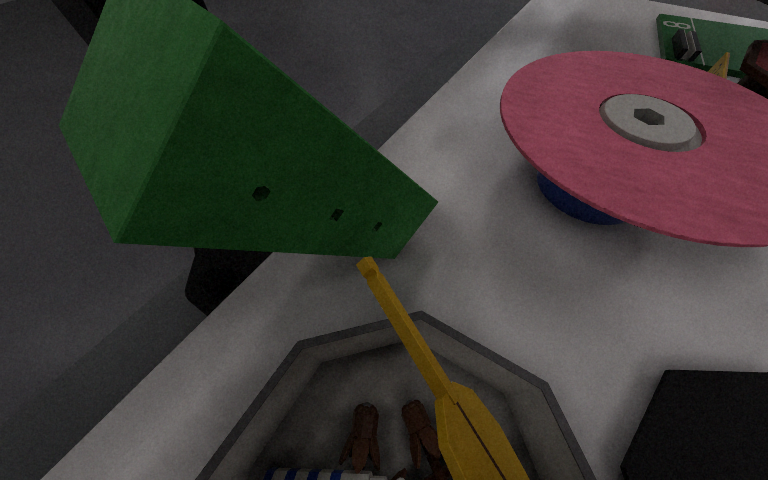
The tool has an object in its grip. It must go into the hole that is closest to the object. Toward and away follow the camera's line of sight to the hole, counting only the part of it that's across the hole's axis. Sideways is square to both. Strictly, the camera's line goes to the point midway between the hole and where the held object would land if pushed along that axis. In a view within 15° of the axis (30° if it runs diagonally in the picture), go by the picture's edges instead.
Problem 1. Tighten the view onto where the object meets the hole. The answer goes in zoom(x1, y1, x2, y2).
zoom(260, 170, 450, 360)
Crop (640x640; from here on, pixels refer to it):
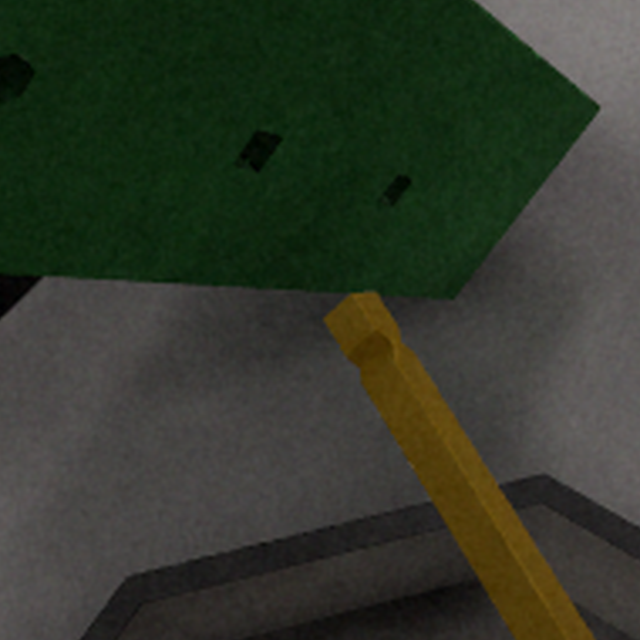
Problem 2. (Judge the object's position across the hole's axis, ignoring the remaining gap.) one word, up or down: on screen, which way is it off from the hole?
down
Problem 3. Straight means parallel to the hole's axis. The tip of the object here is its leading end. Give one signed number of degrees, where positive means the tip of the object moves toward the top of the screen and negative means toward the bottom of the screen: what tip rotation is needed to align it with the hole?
-13
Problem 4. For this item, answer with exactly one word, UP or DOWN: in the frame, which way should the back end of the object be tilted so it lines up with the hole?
UP
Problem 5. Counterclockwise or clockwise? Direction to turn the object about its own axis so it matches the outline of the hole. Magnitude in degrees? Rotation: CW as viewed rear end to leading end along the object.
Can't tell exactly from this view: probably between 8° clockwise and 26° counterclockwise. I'd look again from closer, or from another side.
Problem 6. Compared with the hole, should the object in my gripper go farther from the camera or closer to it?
It should go farther from the camera.
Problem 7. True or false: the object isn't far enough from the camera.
True
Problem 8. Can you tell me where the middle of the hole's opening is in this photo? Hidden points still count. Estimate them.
(258, 151)
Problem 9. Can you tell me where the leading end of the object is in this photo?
(349, 304)
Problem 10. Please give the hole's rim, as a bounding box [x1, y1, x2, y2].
[231, 128, 283, 172]
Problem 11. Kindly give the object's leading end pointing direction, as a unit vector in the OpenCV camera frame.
[-0.52, -0.79, 0.32]
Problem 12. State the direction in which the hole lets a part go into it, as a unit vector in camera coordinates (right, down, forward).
[-0.68, -0.62, 0.39]
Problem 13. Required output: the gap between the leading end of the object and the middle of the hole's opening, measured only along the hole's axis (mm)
25
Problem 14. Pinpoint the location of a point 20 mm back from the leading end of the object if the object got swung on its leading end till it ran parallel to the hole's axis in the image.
(478, 432)
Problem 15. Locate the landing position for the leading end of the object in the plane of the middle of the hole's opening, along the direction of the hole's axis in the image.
(211, 169)
